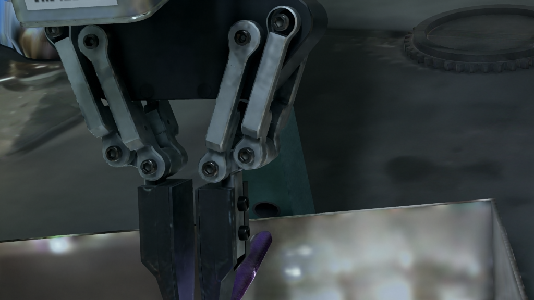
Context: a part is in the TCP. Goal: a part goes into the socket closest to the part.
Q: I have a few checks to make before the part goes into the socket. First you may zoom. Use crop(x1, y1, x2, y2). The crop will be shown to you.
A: crop(210, 170, 330, 290)
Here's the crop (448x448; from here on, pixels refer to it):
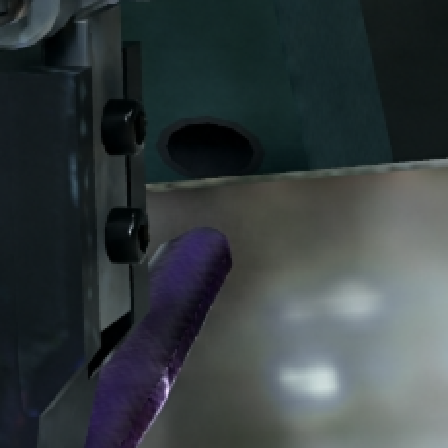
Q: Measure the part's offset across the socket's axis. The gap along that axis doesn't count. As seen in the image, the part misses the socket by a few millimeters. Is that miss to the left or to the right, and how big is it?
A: To the right, 3.4 mm
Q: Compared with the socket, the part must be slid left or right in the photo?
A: Left
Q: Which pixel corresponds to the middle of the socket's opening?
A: (210, 149)
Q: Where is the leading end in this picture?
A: (209, 235)
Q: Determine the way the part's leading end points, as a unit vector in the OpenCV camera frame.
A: [0.27, -0.40, 0.87]
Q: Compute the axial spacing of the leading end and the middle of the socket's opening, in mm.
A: 18.9 mm
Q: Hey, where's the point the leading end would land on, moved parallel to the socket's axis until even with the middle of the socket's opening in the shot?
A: (239, 154)
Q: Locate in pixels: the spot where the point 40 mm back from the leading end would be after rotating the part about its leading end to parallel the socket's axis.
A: (137, 428)
